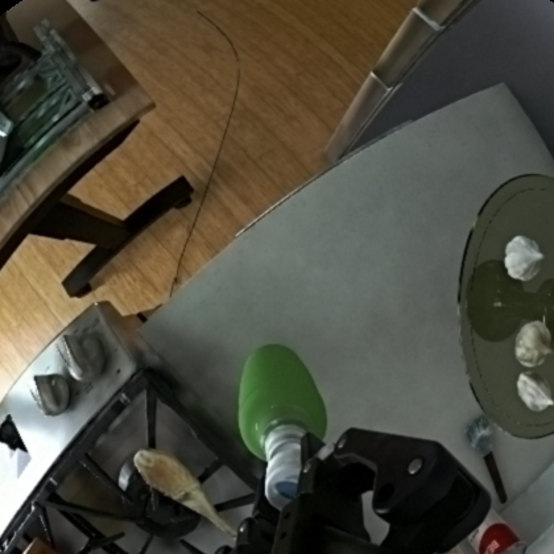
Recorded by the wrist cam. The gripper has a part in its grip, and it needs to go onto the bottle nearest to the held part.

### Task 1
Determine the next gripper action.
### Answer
Tilt the part's tail end 6° right, pivoting on its leading end. Move the part 2.3 mm farther from the camera. Then slide it straight on.
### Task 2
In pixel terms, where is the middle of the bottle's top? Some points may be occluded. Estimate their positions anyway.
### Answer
(291, 460)
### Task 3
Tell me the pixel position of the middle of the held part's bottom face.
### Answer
(294, 473)
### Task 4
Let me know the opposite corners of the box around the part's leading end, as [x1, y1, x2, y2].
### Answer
[266, 448, 323, 496]
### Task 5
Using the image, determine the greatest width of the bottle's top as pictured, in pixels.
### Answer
45
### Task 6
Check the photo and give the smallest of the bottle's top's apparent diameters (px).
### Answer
38
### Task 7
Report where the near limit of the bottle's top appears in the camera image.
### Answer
(286, 441)
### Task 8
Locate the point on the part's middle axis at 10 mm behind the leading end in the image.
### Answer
(295, 483)
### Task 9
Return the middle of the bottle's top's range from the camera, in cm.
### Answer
19.2 cm
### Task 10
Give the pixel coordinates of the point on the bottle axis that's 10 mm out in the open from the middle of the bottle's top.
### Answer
(292, 469)
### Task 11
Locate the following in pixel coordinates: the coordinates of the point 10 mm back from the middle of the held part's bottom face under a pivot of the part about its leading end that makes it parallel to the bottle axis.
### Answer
(297, 483)
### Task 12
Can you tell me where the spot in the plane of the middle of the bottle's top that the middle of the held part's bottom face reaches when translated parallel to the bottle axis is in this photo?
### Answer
(291, 457)
